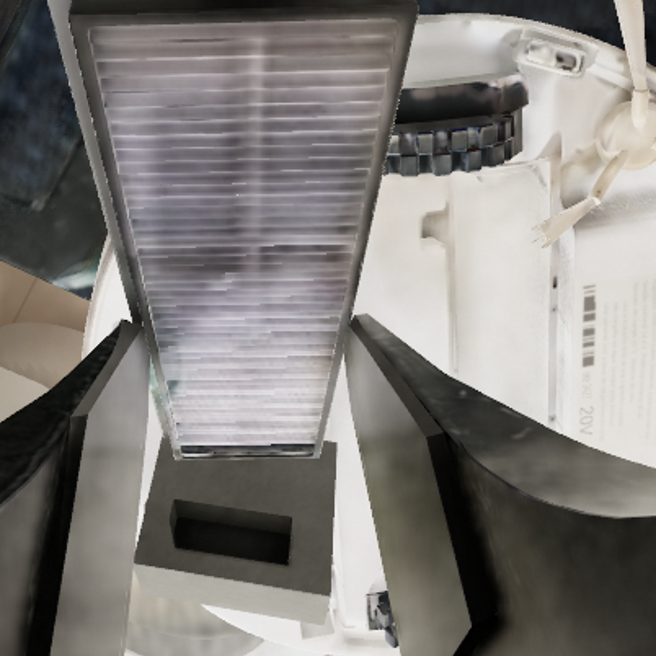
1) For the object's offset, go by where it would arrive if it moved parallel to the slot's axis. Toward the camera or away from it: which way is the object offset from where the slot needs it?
Toward

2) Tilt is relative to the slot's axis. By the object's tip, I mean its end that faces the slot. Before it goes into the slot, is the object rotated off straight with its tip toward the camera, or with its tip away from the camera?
It's rotated with its tip away from the camera.

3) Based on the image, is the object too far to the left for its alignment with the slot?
No

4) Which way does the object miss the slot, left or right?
right

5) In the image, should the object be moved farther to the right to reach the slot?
No

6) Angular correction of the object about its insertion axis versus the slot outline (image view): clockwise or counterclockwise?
clockwise

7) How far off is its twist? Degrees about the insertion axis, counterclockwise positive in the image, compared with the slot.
+9
